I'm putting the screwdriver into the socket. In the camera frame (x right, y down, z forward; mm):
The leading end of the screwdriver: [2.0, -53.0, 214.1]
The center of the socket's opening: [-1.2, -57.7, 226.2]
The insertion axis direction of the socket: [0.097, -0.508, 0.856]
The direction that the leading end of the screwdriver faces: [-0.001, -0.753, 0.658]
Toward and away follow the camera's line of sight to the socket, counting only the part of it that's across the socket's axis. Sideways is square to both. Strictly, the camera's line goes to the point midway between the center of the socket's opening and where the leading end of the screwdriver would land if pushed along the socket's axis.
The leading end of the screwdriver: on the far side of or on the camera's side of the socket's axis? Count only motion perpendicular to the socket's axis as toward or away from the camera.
Camera's side
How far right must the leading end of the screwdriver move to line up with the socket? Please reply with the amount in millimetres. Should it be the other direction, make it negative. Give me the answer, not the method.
-3.6
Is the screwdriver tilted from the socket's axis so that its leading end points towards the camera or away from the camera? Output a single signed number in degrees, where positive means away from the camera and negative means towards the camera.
-16
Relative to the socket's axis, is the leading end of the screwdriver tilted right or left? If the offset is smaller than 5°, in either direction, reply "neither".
Left
